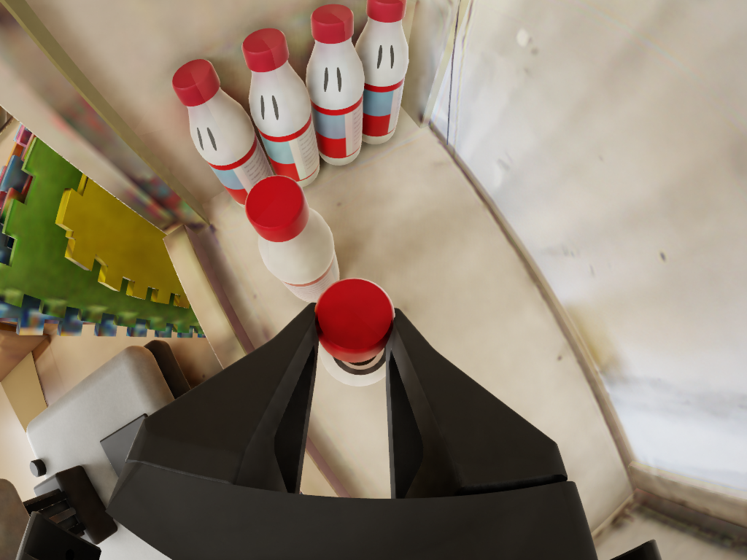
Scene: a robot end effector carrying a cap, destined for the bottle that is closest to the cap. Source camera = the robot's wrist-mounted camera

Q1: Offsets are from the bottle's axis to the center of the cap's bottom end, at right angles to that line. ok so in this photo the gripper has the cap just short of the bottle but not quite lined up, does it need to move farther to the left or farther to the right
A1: farther to the right
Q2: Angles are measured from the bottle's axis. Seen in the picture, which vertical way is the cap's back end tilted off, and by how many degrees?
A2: Up, 12°
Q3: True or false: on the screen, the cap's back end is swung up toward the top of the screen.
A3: True
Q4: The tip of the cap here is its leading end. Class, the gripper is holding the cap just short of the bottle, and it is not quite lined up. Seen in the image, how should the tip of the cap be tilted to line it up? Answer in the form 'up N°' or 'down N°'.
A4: up 12°
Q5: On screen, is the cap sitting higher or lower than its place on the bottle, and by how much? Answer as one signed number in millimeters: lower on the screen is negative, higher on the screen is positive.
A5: +6 mm
